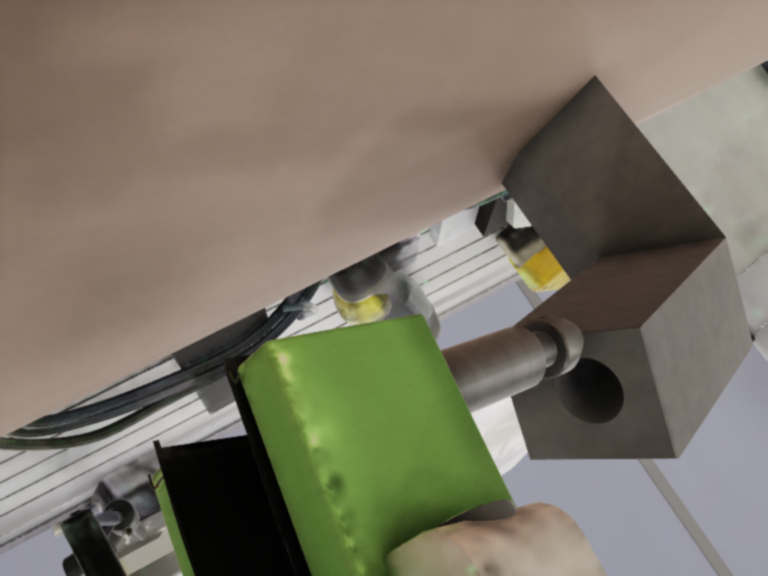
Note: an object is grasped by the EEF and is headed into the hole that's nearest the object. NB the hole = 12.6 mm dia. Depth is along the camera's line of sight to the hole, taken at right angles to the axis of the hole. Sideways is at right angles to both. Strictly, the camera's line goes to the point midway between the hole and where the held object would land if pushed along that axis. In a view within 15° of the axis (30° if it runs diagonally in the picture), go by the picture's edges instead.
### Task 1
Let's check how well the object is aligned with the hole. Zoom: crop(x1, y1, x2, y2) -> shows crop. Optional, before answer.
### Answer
crop(320, 186, 710, 576)
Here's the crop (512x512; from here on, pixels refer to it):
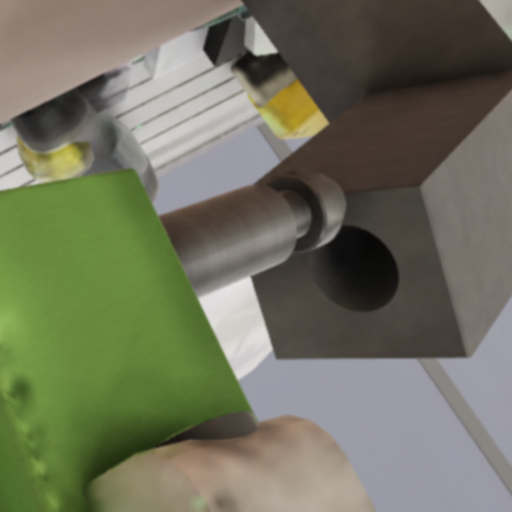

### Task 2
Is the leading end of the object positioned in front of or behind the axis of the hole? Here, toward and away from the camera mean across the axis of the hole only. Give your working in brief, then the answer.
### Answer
Leading end at (325, 200), hole at (352, 268)
Gap along the axis ≈ 4.8 mm
Pushed straight in, it lands at (340, 187)
Its miss has a component of 50.6 px toward the viewer
Scale that way ≈ 6.33 px/mm
Offset = 50.6 / 6.33 = 8.0 mm
=> In front

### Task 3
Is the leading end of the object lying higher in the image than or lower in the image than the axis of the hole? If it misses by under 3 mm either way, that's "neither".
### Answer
Higher

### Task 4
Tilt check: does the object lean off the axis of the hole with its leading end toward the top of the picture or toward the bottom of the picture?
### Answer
Down

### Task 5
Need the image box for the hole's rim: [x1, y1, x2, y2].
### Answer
[309, 225, 398, 311]

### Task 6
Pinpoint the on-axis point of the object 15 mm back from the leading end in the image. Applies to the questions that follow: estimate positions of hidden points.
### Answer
(255, 227)

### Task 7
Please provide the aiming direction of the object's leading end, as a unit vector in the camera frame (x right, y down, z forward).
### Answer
[0.70, -0.17, 0.70]

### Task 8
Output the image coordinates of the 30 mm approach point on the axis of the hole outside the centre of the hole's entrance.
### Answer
(249, 379)

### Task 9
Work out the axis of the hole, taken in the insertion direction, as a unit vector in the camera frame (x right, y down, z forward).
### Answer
[0.57, -0.33, 0.75]

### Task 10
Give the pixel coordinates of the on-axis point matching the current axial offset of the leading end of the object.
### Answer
(338, 284)
